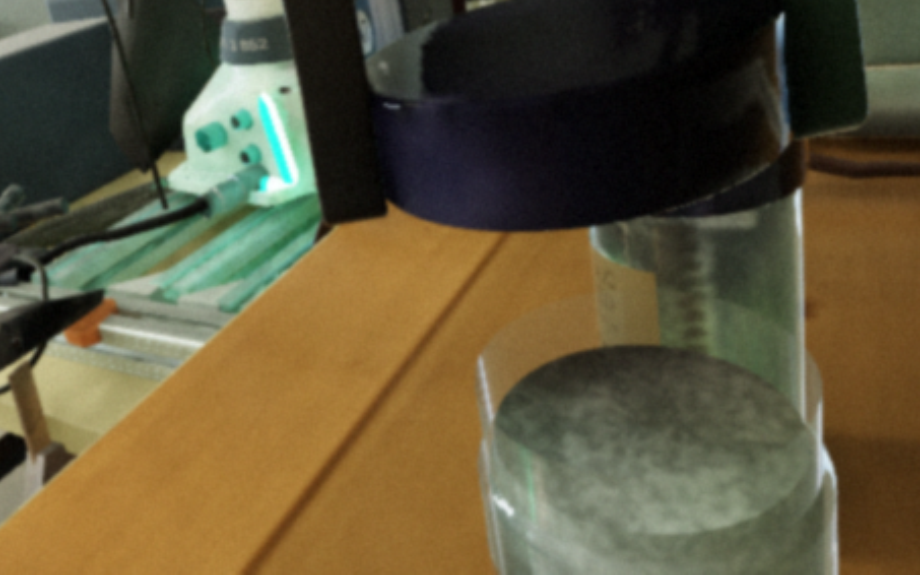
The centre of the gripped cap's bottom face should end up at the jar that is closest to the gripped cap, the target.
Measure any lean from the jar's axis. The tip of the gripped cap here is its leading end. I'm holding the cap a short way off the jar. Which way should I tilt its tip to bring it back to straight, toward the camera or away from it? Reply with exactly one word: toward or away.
toward

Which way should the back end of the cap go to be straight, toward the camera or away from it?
Away from the camera, by 2°.

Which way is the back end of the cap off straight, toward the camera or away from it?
Toward the camera, by 2°.

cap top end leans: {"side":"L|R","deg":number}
{"side":"L","deg":3}

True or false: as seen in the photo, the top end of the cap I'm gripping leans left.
True

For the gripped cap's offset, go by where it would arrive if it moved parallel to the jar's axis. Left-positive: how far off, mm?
5 mm
